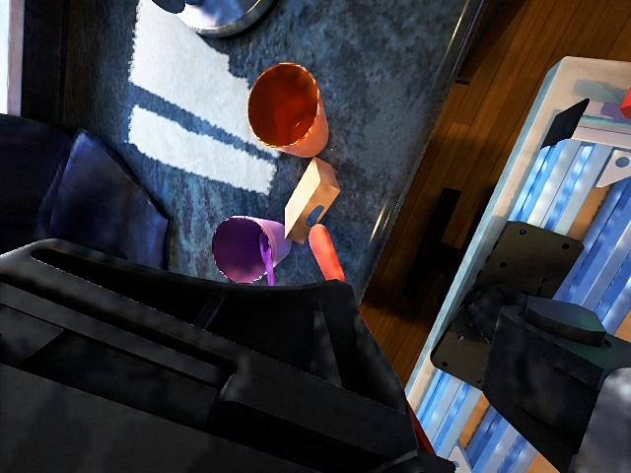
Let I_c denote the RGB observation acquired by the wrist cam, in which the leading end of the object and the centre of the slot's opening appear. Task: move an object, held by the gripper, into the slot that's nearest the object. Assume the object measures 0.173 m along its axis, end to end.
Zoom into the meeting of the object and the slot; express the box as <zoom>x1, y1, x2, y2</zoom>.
<zoom>260, 190, 380, 310</zoom>
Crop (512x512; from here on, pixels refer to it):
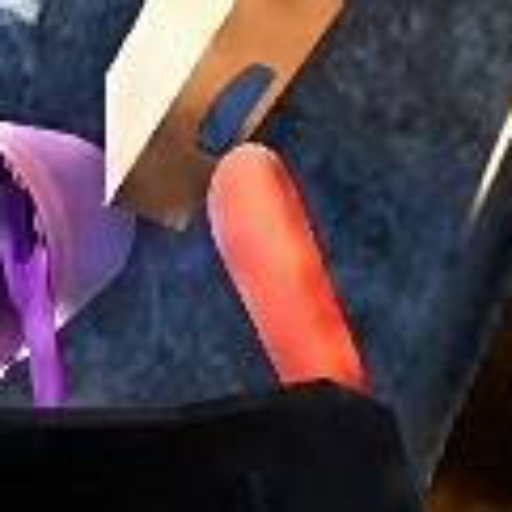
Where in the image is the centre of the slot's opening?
[230, 109]
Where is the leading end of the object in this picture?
[230, 168]
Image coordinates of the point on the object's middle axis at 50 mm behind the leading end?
[301, 325]
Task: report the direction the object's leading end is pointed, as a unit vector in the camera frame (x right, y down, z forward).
[-0.24, -0.56, 0.79]
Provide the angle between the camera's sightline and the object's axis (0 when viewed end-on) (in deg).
36°
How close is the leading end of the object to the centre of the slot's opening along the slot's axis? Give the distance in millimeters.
20.1 mm
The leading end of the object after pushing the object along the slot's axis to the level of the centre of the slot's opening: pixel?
[222, 112]
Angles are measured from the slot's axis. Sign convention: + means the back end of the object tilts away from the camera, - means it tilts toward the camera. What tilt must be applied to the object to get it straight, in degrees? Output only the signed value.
+5
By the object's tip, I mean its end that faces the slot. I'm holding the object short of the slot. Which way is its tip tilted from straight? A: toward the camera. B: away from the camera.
B
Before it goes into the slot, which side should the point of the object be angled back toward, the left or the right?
It should be angled back toward the right.
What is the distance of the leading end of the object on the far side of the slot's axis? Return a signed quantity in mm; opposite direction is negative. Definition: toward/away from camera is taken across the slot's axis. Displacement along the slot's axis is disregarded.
+0.6
